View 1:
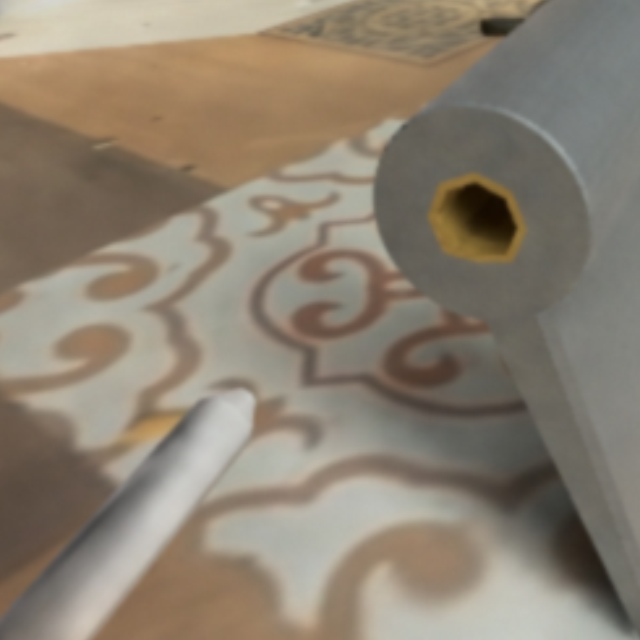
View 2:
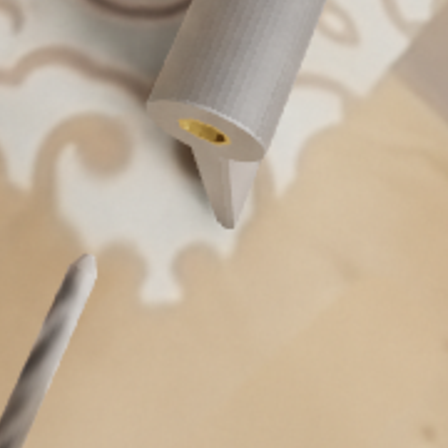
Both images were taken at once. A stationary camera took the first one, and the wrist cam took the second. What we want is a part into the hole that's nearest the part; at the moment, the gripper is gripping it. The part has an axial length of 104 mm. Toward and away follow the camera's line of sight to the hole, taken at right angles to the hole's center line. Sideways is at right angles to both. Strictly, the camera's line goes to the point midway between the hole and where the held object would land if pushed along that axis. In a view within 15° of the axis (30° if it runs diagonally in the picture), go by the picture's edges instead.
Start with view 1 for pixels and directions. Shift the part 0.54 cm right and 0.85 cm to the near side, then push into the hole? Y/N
No. Swing the part's rear end 2 deg left, pivoting on its leading end. Then make that move, and slide it straight in.
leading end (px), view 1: (245, 397)
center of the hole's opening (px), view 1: (476, 223)
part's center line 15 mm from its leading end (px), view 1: (132, 530)
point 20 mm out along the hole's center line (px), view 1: (391, 329)
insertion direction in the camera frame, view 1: [0.40, -0.61, 0.68]
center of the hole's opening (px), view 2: (204, 132)
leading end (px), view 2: (90, 255)
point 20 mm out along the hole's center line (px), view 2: (162, 231)
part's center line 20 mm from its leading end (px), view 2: (41, 364)
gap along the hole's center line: 2.88 cm
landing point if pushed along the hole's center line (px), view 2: (153, 112)
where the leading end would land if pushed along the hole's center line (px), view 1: (393, 238)
